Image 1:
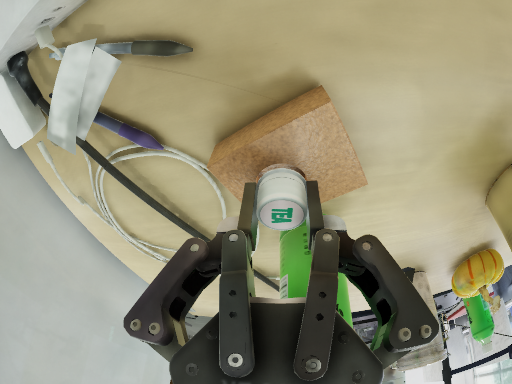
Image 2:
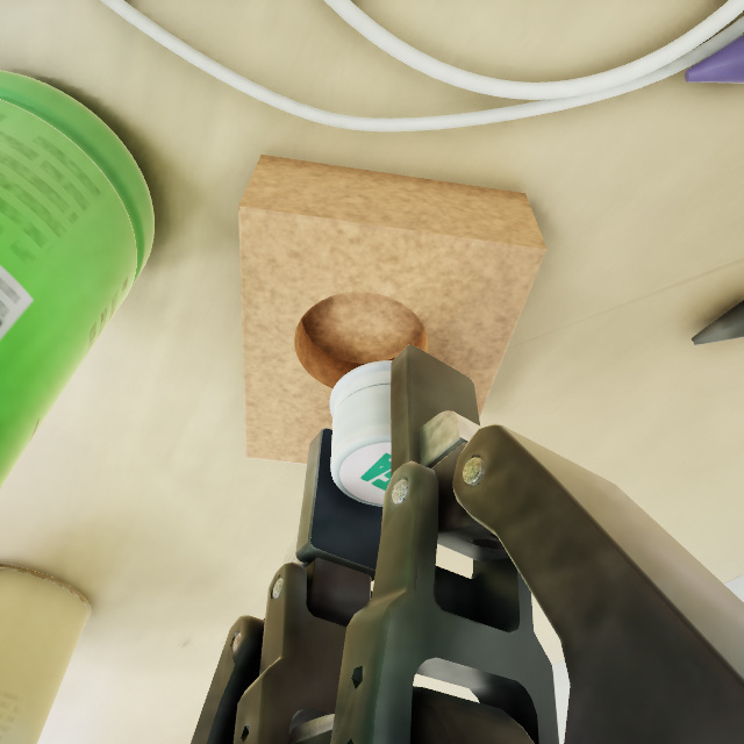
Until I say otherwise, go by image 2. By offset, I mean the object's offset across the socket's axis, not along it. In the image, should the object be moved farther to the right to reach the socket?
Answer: No
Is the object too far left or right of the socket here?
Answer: right
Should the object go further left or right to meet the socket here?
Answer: left
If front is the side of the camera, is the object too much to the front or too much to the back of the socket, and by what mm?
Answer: Too much to the back, 6.5 mm.
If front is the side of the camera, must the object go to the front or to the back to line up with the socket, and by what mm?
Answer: To the front, 6.5 mm.
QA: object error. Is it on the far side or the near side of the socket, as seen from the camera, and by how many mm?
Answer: Far side, 6.5 mm
